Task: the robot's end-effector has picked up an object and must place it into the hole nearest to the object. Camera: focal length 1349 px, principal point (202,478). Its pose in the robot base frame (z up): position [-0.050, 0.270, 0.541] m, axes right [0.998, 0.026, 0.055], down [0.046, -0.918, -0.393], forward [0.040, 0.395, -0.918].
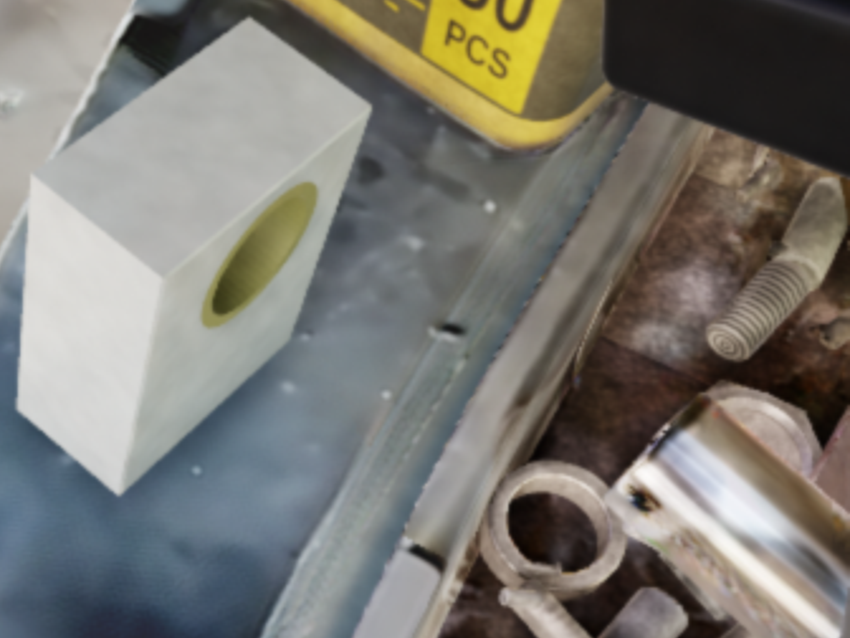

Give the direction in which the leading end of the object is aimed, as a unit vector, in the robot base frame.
[-0.74, 0.67, 0.04]

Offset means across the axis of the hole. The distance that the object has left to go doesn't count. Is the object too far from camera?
No

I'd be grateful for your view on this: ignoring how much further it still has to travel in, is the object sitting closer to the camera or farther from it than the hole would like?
closer

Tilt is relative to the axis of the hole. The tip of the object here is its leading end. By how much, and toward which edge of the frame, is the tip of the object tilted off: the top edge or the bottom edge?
3° toward the top edge

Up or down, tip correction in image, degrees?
Down 3°

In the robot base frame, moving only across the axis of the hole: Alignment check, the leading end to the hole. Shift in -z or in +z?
-z

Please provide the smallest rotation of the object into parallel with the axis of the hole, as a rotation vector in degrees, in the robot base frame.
[-1, -2, 2]
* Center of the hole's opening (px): (260,256)
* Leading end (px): (650,445)
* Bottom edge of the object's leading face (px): (600,499)
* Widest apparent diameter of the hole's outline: 147 px
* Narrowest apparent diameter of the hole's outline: 42 px
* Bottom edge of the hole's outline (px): (216,315)
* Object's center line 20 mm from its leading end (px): (735,517)
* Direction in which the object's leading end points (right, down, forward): [-0.72, -0.67, 0.20]
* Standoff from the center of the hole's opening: 84.4 mm
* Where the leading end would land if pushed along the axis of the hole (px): (306,186)
